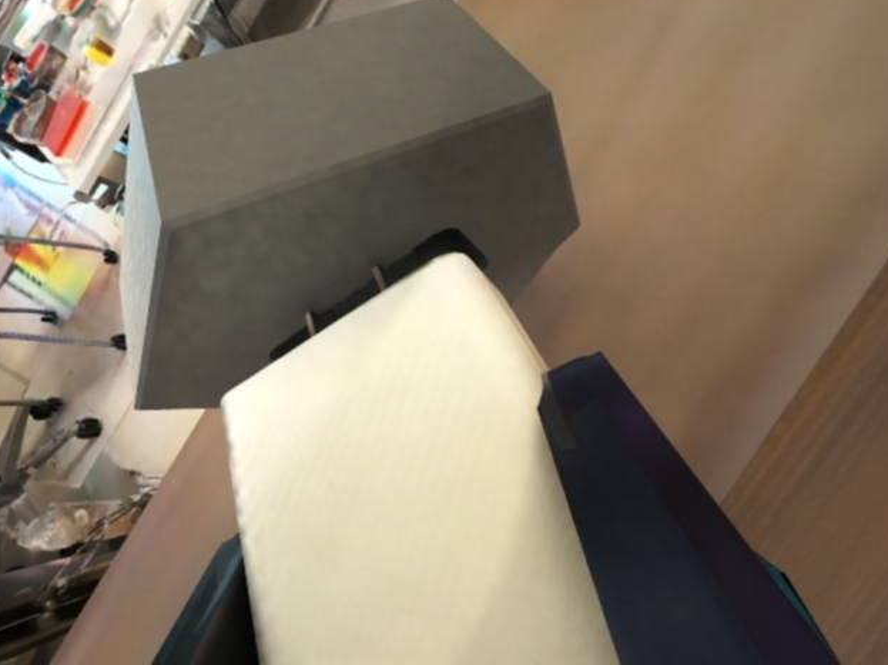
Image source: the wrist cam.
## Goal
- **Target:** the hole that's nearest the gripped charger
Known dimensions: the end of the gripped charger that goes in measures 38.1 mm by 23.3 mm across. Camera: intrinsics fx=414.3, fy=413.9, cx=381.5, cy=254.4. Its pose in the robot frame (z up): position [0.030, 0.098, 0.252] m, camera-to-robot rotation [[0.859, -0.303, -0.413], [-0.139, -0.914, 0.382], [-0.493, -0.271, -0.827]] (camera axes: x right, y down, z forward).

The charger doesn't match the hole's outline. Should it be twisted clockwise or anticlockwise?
anticlockwise

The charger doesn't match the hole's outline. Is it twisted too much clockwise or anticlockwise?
clockwise

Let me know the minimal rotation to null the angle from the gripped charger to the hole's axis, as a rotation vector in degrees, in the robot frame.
[4, 1, 1]

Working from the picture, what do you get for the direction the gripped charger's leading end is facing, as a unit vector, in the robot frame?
[-0.30, 0.95, -0.07]

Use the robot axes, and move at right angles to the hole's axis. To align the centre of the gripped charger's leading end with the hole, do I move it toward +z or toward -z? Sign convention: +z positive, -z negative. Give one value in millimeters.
-12.4

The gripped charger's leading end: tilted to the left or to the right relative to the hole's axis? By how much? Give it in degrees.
Right, 3 degrees

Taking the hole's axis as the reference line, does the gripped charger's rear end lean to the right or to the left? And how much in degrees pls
Left, 3 degrees

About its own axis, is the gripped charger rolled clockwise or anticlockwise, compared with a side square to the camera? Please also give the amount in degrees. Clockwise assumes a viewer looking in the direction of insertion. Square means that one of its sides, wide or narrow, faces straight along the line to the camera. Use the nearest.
Anticlockwise, 24 degrees

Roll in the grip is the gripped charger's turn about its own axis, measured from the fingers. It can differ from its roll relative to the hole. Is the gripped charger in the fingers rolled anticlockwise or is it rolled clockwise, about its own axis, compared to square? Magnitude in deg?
Clockwise, 2 degrees

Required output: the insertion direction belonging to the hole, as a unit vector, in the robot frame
[-0.32, 0.95, 0.00]

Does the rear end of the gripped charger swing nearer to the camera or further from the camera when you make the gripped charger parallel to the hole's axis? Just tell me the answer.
Further

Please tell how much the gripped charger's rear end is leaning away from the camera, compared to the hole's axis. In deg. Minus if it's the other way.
-4

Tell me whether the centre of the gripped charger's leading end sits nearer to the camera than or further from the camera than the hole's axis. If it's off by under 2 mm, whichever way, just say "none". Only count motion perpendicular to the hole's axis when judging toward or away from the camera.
Nearer

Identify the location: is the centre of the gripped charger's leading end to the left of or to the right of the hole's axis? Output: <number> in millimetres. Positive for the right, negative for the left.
-4.1

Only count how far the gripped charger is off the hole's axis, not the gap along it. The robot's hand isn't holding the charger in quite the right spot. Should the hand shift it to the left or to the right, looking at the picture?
It should shift it to the right.

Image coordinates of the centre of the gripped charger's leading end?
[350, 295]

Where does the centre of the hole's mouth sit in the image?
[384, 308]

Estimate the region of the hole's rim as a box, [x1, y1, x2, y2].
[259, 220, 493, 367]

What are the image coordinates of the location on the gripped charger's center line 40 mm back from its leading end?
[475, 619]

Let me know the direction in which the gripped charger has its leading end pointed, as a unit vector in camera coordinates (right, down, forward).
[-0.35, -0.76, 0.55]

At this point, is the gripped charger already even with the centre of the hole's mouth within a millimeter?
Yes

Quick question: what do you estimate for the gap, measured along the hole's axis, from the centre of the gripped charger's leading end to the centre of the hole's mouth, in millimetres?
0.4 mm

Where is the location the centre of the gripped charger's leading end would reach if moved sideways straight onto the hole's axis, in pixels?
[385, 310]

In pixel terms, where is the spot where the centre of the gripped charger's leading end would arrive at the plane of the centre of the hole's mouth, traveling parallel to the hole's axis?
[349, 292]

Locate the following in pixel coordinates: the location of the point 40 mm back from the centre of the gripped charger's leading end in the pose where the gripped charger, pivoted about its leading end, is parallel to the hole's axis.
[490, 605]
